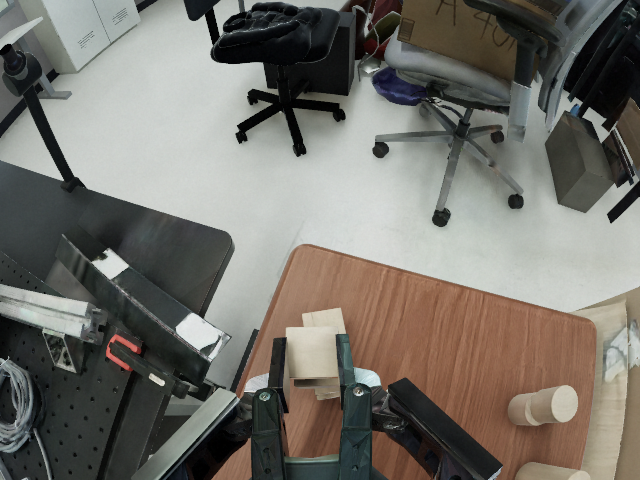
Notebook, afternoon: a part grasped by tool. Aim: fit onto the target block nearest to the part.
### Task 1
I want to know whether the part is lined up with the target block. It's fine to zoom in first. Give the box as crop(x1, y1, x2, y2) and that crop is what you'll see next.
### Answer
crop(260, 310, 360, 410)
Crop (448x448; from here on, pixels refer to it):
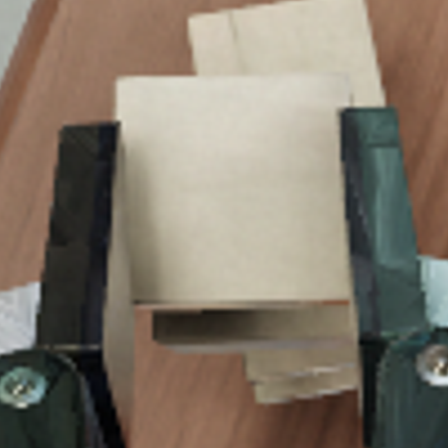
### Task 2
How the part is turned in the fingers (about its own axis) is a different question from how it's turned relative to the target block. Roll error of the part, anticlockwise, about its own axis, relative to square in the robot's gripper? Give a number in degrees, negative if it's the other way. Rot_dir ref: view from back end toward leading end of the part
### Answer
-2
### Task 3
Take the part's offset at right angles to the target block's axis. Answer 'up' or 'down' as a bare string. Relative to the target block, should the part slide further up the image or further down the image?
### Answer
down
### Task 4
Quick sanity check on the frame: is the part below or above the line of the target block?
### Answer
Above
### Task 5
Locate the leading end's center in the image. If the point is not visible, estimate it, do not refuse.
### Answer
x=240, y=201
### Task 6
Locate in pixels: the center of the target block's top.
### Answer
x=257, y=231
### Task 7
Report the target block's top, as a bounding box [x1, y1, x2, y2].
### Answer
[146, 117, 372, 345]
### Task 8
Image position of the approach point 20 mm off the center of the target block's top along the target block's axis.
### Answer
x=250, y=211
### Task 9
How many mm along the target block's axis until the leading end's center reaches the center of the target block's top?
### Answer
Can't tell exactly from nearly end-on: roughly 0 to 20 mm. A look from the side would settle it.
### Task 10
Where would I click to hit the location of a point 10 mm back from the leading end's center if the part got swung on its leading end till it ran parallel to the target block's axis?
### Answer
x=236, y=190
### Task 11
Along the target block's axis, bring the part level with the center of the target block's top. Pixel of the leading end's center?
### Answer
x=242, y=207
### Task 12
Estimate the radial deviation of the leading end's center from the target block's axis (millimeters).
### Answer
3.9 mm
